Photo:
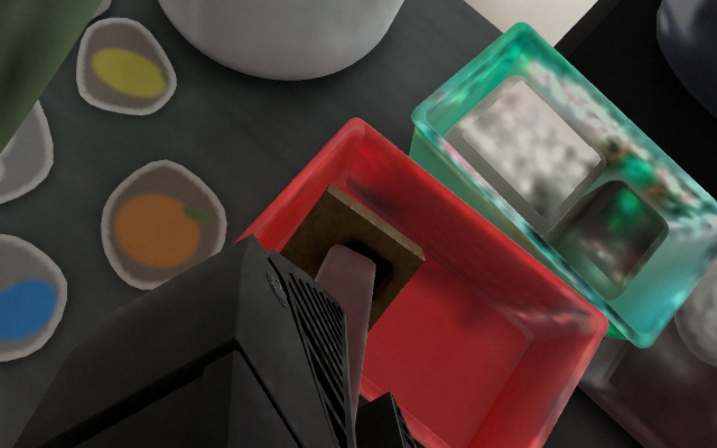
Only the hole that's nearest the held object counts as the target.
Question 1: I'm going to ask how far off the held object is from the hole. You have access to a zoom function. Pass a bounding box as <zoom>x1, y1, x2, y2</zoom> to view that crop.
<zoom>240, 190, 390, 340</zoom>
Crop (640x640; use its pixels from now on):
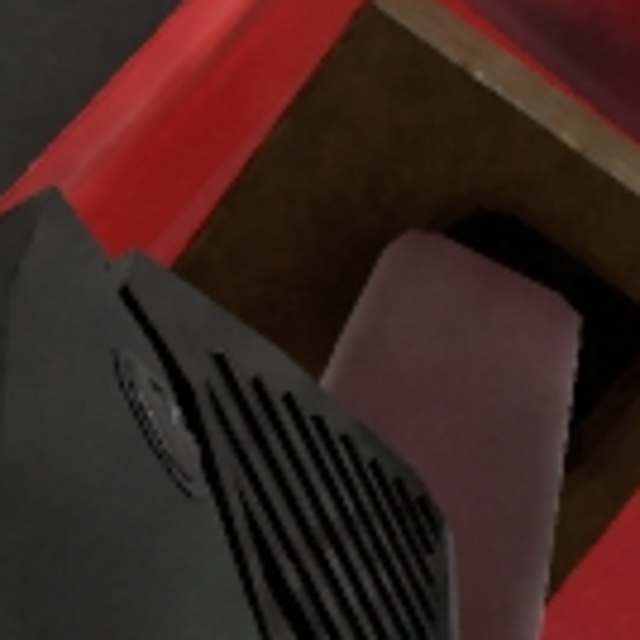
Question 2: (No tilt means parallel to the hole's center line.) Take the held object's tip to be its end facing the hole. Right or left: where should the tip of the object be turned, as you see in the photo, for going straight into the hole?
left
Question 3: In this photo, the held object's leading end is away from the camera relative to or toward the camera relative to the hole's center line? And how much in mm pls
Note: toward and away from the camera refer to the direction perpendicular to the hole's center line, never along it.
Toward, 0.2 mm
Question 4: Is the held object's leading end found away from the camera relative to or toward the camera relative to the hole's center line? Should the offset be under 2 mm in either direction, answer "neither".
neither
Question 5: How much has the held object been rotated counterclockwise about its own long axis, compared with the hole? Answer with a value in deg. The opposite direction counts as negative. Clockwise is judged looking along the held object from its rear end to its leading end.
10
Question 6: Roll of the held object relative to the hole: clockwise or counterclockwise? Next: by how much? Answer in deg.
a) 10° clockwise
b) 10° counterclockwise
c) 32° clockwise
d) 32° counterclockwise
b
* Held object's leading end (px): (460, 339)
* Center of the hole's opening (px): (516, 346)
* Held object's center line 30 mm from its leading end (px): (426, 452)
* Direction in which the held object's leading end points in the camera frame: [0.07, -0.22, 0.97]
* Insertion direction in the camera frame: [0.03, -0.22, 0.97]
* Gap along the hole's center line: 0.5 mm
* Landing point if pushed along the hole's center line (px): (460, 337)
